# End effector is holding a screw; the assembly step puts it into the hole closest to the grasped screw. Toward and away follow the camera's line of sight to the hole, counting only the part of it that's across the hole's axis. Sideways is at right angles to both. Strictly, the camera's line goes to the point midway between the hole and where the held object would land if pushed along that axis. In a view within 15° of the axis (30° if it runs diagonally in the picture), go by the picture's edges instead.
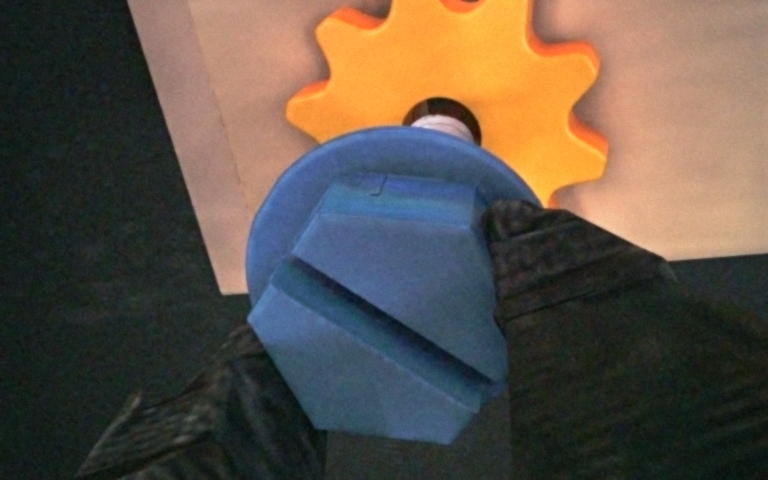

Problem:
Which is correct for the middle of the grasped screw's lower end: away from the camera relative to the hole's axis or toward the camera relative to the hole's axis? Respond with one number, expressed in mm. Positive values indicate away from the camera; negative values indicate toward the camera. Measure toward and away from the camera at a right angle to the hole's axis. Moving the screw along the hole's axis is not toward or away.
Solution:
-0.3
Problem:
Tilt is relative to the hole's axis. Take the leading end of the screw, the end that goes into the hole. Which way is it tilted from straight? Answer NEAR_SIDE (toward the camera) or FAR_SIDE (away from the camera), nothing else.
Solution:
FAR_SIDE
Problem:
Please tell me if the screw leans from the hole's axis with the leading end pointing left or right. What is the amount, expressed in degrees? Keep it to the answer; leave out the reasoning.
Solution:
left, 5°
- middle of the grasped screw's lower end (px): (434, 149)
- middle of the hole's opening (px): (440, 137)
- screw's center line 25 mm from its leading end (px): (418, 207)
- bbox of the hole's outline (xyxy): [400, 97, 480, 175]
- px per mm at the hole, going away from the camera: 5.7
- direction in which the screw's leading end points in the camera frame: [0.14, -0.40, 0.91]
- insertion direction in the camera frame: [0.25, -0.42, 0.87]
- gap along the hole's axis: 6.3 mm
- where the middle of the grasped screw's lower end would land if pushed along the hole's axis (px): (442, 136)
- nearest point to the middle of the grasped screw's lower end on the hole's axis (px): (432, 150)
